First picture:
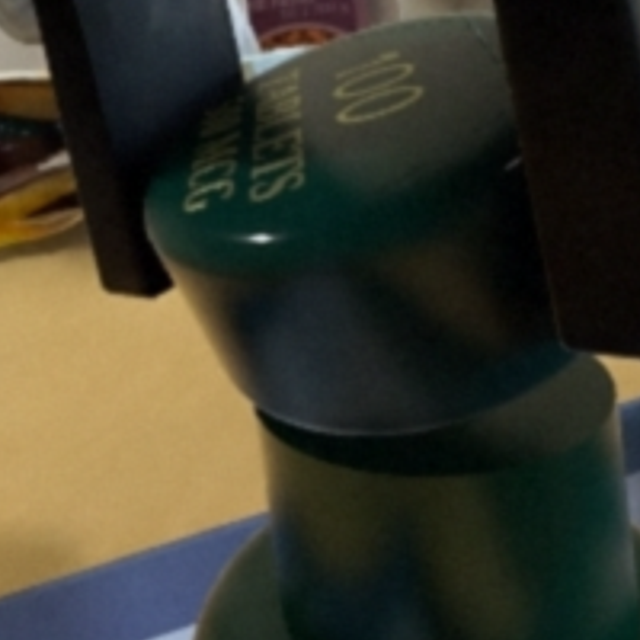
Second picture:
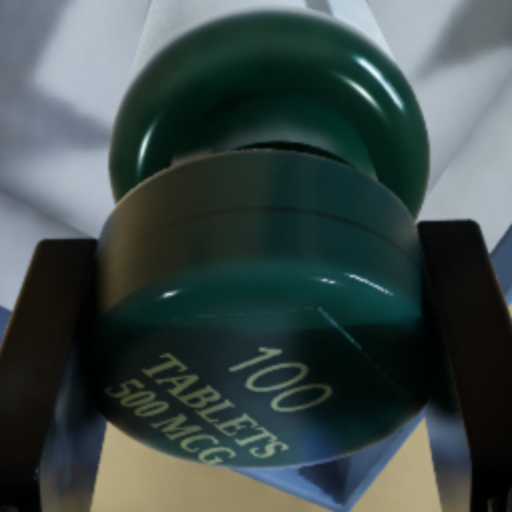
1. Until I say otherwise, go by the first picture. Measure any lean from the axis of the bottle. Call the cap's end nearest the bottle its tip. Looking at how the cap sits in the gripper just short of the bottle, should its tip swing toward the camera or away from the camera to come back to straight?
Its tip should swing 20° toward the camera.

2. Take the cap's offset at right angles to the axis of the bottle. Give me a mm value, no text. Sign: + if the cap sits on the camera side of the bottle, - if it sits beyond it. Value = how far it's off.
-4.6

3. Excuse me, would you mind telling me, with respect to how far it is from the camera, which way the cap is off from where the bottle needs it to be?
Too far from the camera

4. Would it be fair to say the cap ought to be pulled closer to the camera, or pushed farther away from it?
pulled

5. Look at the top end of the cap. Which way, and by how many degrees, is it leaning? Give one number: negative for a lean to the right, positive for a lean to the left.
+12°

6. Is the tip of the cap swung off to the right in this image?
Yes.
